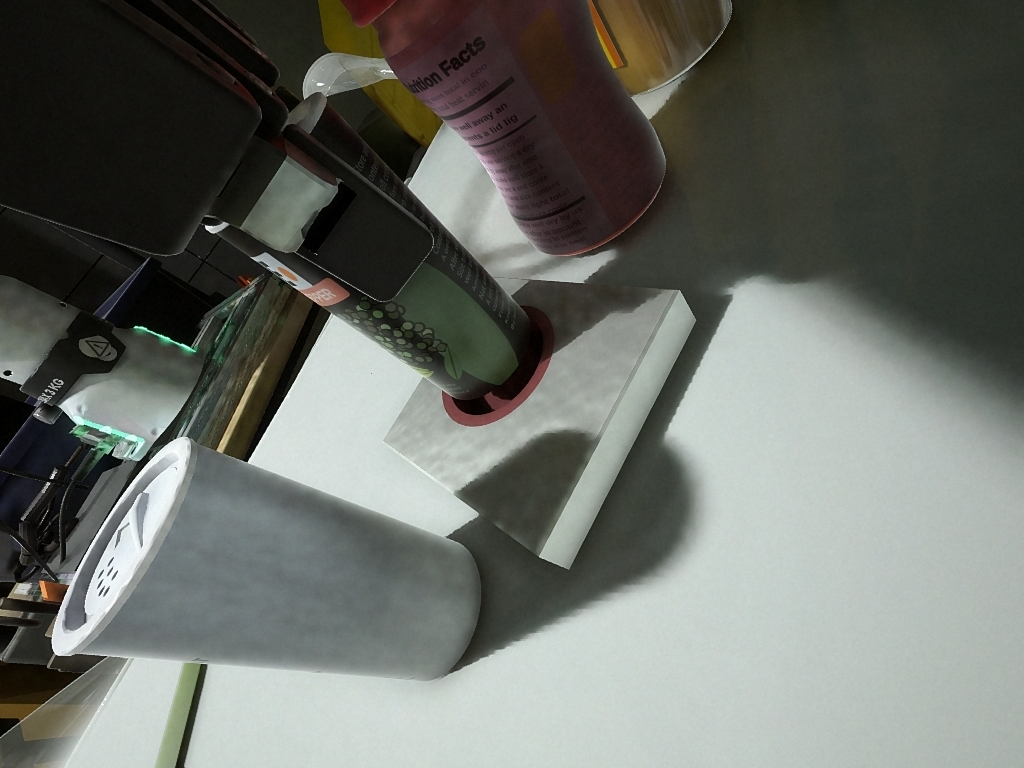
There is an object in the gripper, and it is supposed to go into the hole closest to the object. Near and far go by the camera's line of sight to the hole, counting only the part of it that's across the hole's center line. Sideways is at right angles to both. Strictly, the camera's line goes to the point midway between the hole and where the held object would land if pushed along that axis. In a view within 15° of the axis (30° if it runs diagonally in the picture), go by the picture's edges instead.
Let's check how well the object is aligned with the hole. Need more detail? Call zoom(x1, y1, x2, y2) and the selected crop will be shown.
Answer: zoom(380, 240, 620, 480)
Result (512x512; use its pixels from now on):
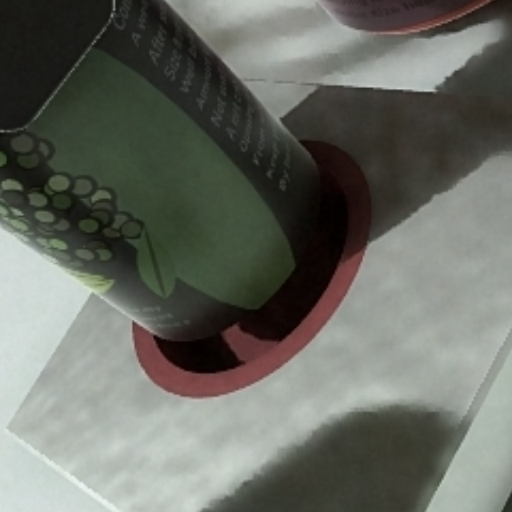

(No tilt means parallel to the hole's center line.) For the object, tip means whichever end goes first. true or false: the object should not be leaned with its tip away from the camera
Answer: true

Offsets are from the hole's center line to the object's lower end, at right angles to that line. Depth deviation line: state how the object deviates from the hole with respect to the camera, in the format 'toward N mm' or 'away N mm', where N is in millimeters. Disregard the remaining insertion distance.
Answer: away 6.3 mm

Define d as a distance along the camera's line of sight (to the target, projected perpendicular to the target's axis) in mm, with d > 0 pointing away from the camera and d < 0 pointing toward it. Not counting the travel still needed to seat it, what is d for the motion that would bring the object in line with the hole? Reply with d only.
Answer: -6.3

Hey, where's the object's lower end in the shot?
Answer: (221, 235)

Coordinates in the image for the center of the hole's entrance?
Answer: (243, 262)

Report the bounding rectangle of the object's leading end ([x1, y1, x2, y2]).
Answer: [131, 136, 322, 341]

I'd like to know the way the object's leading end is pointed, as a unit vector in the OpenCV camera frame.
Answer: [0.56, 0.47, 0.68]

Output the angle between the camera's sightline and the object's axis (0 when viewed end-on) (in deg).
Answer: 52.8 degrees

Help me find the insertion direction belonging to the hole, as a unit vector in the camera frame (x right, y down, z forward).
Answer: [0.58, 0.48, 0.65]

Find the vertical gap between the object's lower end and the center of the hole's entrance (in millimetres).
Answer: 2.6 mm

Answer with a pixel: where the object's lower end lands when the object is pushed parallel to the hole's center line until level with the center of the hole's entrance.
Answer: (230, 243)
